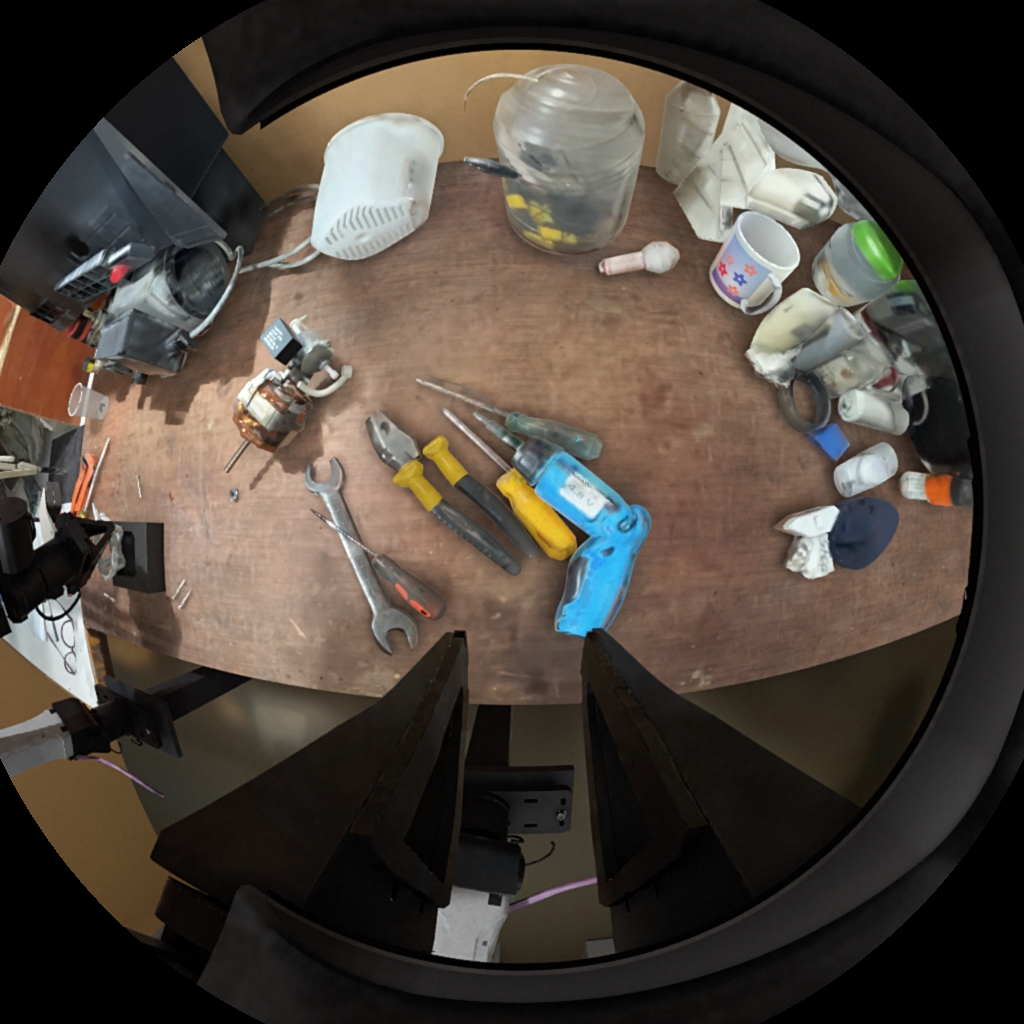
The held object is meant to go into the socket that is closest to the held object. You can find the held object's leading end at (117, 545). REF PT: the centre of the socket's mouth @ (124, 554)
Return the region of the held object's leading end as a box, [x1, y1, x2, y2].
[110, 525, 126, 567]
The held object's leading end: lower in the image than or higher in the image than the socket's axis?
higher
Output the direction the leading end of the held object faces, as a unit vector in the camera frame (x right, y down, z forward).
[0.15, -0.03, 0.99]
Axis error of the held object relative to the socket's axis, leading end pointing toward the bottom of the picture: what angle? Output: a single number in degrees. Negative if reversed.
-3
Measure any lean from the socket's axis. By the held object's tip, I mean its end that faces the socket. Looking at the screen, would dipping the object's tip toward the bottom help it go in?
Yes
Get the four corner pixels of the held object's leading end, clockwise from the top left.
(110, 525), (123, 526), (126, 567), (112, 563)
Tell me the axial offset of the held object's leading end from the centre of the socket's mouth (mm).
7.6 mm
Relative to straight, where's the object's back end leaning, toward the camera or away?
It's leaning away from the camera.
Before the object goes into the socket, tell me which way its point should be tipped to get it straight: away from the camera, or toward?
Away
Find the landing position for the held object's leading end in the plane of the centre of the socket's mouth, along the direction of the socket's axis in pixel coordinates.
(121, 545)
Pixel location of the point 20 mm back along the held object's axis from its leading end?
(107, 547)
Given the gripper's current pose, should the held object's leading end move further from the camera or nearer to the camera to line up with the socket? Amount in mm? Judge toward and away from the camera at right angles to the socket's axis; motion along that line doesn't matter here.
Hard to tell from this view: probably between 14.0 mm nearer and 0.0 mm. I'd look again from closer, or from another side.
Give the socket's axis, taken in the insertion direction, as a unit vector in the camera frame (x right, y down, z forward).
[0.02, 0.04, 1.00]
